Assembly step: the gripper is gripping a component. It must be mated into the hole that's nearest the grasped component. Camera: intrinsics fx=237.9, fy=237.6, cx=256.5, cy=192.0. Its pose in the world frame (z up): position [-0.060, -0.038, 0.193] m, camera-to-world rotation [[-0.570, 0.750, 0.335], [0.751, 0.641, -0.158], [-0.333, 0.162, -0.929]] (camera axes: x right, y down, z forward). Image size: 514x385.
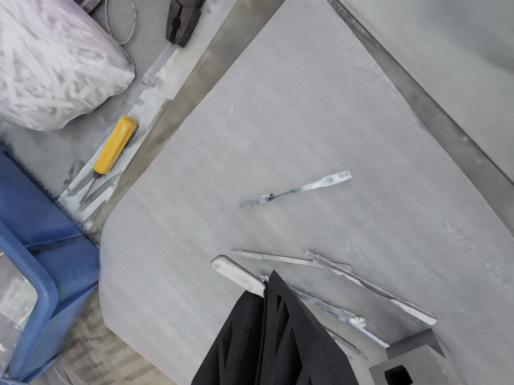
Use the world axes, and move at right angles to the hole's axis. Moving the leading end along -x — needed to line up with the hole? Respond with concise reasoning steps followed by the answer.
Move toward the bottom of the picture ≈ 0.4 mm, along [0.72, 0.28, 0.64]
Move to the far side ≈ -5.4 mm, along [0.67, -0.52, -0.52]
x: 0.4 × 0.72 + -5.4 × 0.67 = -3.3 mm
So: yes
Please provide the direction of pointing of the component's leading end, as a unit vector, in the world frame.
[0.19, 0.86, -0.48]
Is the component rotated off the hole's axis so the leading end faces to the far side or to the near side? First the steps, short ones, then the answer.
Leading end at (365, 360)
50 mm back along its center line: (306, 322)
If it were straight, that would be at (310, 333)
The difference has a component of 7.4 px to the far side
At about 1.95 px/mm, that's 7.4 / 1.95 = 3.8 mm
Its rear end leans asin(3.8 / 50) = 4° that way, so its leading end points to the near side
So: near side
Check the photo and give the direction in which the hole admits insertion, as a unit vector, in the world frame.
[0.19, 0.80, -0.56]
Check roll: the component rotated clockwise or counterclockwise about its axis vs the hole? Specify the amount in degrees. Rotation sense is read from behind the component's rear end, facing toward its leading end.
1° counterclockwise
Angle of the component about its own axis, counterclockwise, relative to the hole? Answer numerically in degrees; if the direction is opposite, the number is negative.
1
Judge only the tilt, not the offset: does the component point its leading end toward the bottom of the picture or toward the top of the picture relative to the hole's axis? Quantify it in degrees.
4° down
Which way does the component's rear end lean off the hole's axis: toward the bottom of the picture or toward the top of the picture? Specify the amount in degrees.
4° up
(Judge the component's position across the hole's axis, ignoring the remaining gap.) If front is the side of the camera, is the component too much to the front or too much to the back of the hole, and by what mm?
Too much to the back, 5.4 mm.
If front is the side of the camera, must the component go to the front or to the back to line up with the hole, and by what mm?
To the front, 5.4 mm.
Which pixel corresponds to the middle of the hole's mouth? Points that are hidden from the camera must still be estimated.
(397, 377)
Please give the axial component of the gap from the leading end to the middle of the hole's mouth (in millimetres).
27.2
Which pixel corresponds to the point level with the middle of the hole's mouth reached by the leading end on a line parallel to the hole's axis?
(387, 371)
